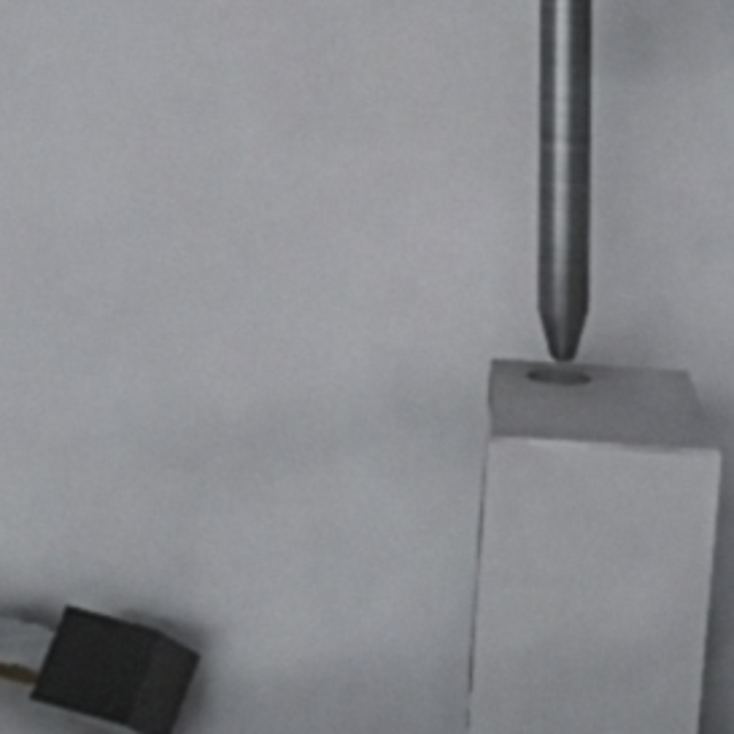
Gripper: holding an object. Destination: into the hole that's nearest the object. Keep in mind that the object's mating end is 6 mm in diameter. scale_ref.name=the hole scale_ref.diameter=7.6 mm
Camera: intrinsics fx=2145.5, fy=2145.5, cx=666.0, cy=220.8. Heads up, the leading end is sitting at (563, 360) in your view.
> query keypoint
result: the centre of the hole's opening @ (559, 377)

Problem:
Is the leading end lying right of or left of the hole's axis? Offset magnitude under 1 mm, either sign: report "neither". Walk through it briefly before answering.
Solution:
Leading end at (563, 360), hole at (559, 377)
Gap along the axis ≈ 1.7 mm
Pushed straight in, it lands at (561, 374)
Its miss has a component of 2.1 px right
Scale that way ≈ 8.62 px/mm
Offset = 2.1 / 8.62 = 0.2 mm
=> neither

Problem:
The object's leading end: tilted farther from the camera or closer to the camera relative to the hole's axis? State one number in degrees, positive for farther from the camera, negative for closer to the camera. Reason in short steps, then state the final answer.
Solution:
If it were straight, the object would be seen about 78° from end-on
It's seen about 84° from end-on
Its rear end leans 84 - 78 = 6° farther from the camera, so its leading end points closer to the camera
=> -6

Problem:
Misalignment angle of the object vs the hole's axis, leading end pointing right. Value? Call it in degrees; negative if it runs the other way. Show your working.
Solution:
Leading end at (563, 360)
30 mm back along its center line: (565, 102)
If it were straight, that would be at (582, 103)
The difference has a component of 17.3 px left
At about 8.7 px/mm, that's 17.3 / 8.7 = 2.0 mm
Its rear end leans asin(2.0 / 30) = 4° that way, so its leading end points right
=> +4

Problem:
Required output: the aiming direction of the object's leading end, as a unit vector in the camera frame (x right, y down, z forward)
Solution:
[-0.01, 1.00, 0.04]

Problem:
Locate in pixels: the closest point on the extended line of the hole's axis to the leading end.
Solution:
(560, 362)
